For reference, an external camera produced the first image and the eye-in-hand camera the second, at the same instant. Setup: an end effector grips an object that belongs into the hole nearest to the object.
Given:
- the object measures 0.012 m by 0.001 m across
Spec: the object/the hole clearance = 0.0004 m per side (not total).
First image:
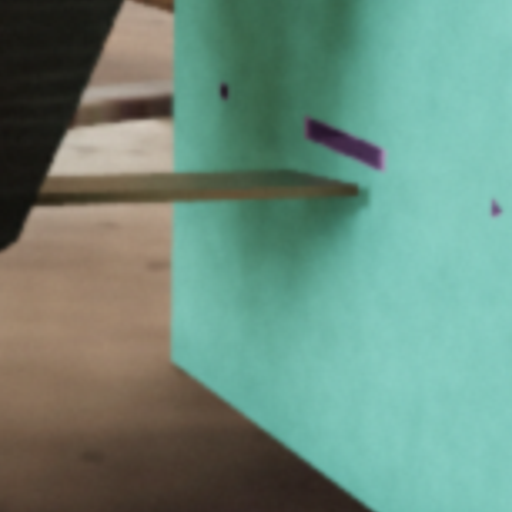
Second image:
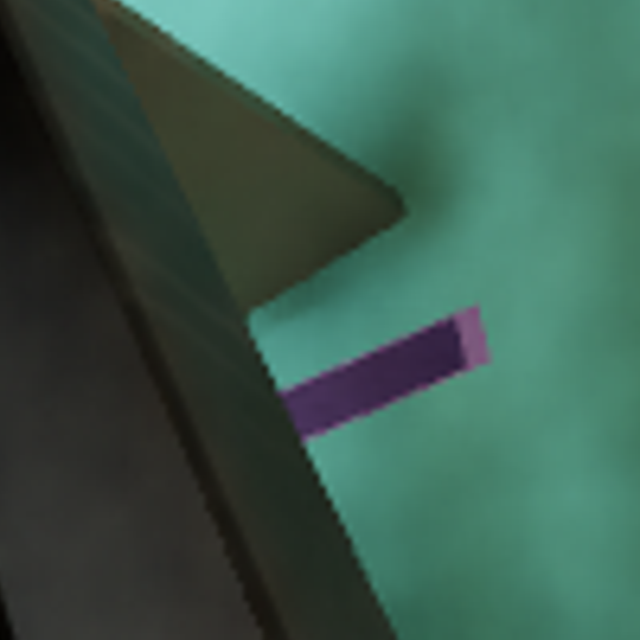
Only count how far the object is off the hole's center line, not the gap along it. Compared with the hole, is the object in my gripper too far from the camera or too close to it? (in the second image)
It's too far from the camera.
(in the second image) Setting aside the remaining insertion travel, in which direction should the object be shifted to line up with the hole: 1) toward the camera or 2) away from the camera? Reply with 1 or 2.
1
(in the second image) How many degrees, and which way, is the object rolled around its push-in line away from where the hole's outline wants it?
7° counterclockwise.
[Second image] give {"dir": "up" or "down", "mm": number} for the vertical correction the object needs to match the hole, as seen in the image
{"dir": "down", "mm": 2.5}
